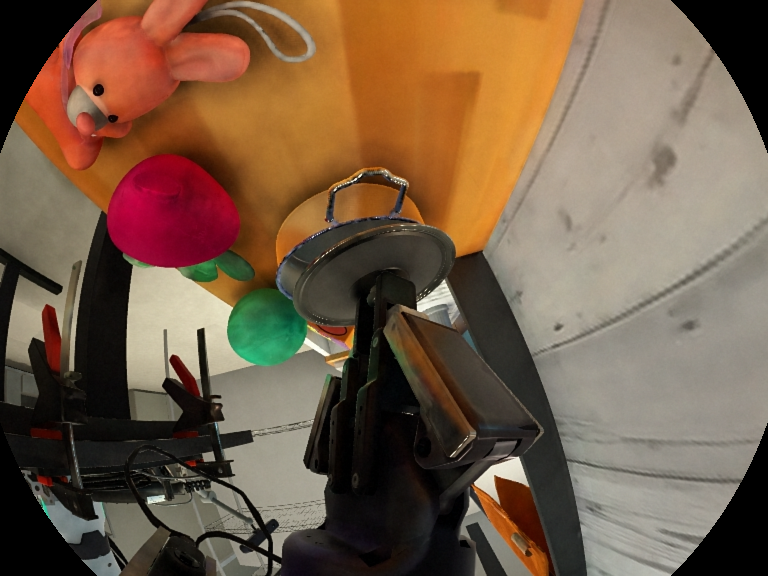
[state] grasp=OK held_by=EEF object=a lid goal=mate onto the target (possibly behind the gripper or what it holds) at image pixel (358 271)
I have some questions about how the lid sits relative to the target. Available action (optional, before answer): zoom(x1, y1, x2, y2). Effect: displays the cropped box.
zoom(200, 80, 590, 470)
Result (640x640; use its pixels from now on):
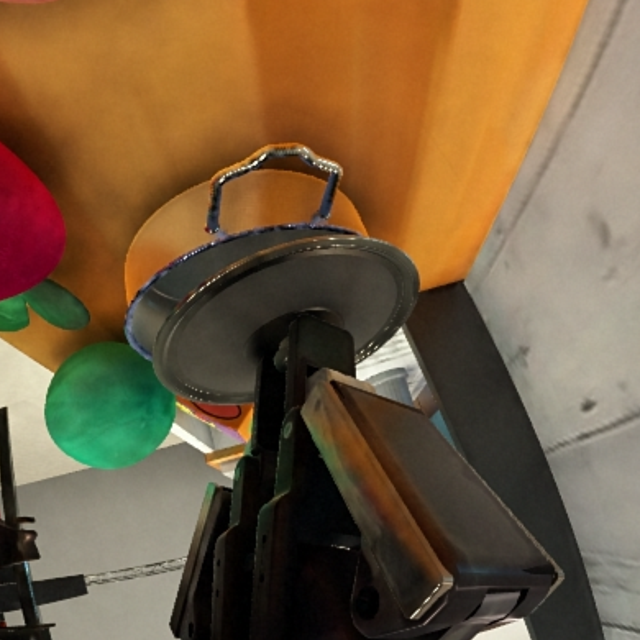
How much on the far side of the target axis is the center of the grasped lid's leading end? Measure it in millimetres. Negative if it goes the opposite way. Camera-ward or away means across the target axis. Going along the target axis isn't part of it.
-1.4
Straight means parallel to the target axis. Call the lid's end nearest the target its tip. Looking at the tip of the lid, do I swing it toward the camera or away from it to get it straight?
Toward
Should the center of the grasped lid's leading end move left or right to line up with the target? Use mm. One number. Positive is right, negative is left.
-8.5
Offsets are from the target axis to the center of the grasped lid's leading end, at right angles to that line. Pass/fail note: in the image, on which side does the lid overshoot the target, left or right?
Right
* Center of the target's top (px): (260, 313)
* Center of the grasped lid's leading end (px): (290, 332)
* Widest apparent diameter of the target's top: 271 px
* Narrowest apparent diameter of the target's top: 128 px
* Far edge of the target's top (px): (276, 358)
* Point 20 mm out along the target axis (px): (274, 362)
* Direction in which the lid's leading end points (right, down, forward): [-0.33, -0.82, 0.46]
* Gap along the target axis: 11.5 mm
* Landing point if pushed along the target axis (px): (282, 305)
